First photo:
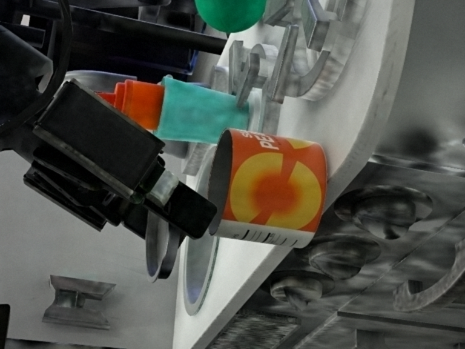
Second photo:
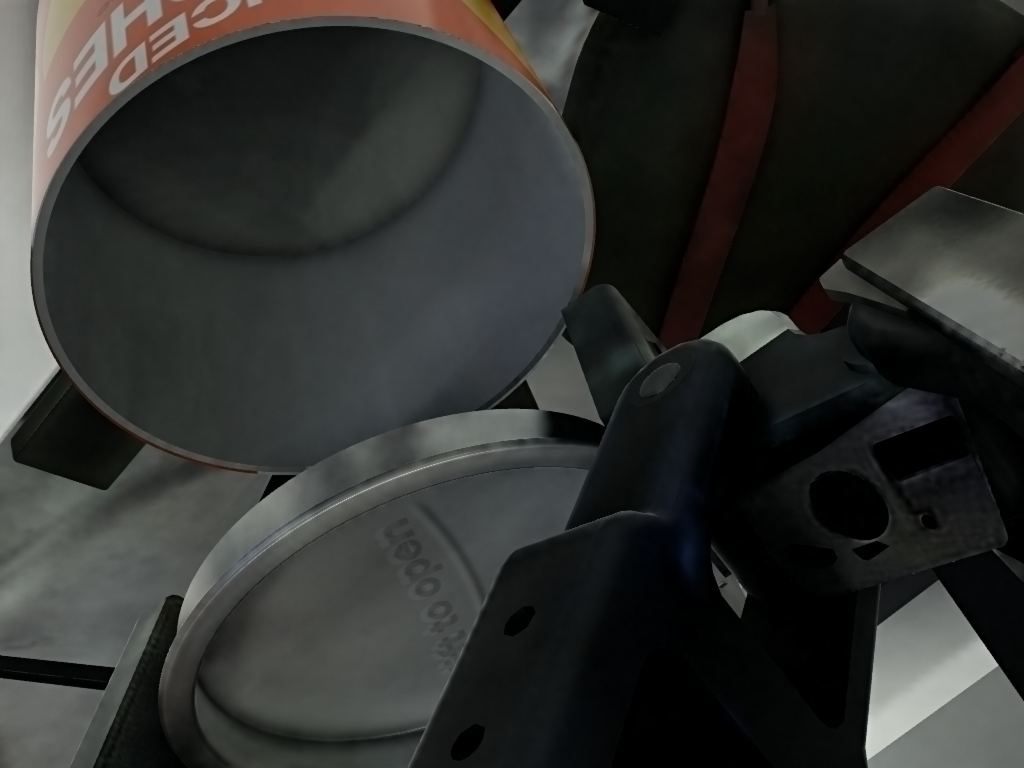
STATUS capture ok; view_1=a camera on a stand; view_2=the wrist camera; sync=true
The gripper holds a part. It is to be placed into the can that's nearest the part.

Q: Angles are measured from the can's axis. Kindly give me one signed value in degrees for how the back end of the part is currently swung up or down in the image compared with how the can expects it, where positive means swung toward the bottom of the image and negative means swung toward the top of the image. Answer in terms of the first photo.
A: +3°
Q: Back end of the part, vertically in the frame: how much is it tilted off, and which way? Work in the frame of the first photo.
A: 3°, down
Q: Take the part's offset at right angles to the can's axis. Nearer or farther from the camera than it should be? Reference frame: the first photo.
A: farther
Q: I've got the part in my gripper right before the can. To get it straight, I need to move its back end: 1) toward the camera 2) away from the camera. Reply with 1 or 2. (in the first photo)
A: 2
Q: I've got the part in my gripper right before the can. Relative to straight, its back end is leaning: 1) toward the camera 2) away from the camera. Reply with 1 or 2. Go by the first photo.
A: 1
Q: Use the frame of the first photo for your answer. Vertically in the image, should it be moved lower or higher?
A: Higher
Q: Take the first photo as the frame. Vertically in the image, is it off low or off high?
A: Low
